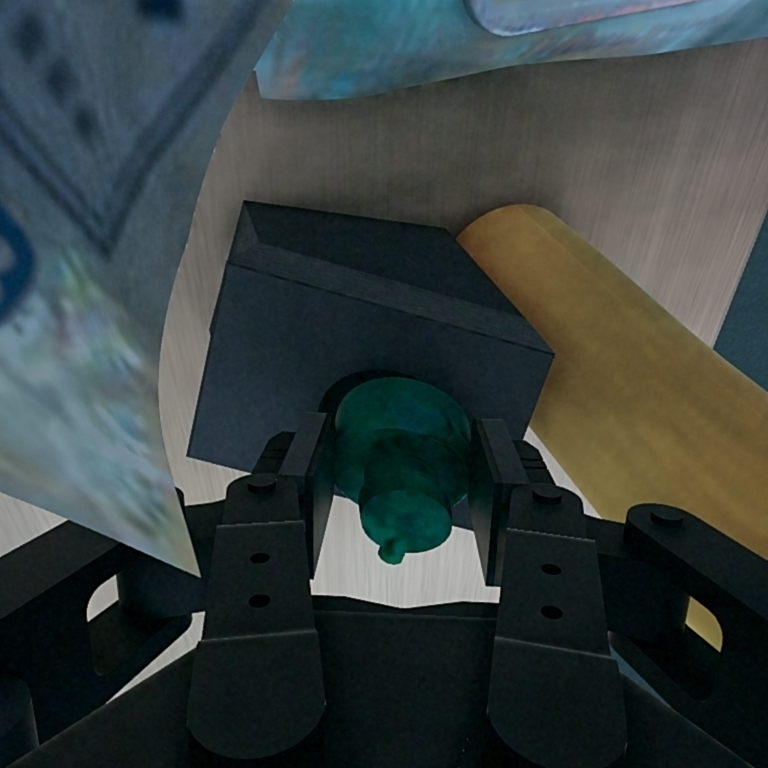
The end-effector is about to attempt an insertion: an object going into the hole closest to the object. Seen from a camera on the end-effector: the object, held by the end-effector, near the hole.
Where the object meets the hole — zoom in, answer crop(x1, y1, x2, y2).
crop(270, 310, 570, 610)
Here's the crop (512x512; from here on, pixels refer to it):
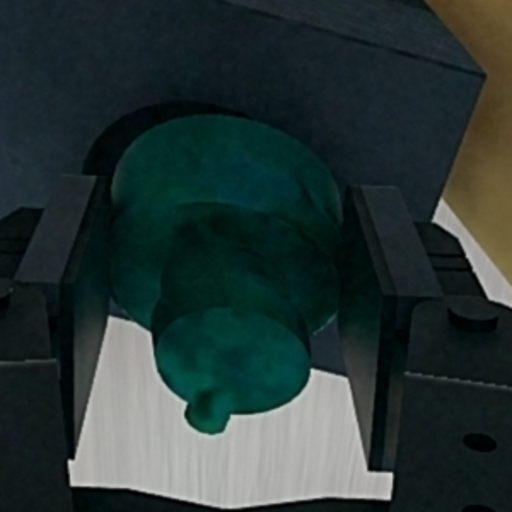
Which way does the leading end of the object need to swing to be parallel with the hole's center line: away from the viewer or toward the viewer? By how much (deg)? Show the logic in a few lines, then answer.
If it were straight, the object would be seen about 22° from end-on
It's seen about 35° from end-on
Its rear end leans 35 - 22 = 13° away from the viewer, so its leading end points toward the viewer
Answer: Away, 13°
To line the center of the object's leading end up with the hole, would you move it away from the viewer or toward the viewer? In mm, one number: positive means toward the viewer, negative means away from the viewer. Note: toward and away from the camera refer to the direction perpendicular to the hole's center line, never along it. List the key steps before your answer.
Leading end at [226, 198], hole at [199, 200]
Gap along the axis ≈ 5.8 mm
Pushed straight in, it lands at [226, 185]
Its miss has a component of 15.5 px toward the viewer
Scale that way ≈ 5.9 px/mm
Offset = 15.5 / 5.9 = 2.6 mm
Answer: -2.6
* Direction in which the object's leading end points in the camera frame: [0.01, -0.52, 0.86]
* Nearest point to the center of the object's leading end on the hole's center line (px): [199, 214]
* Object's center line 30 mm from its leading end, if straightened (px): [228, 286]
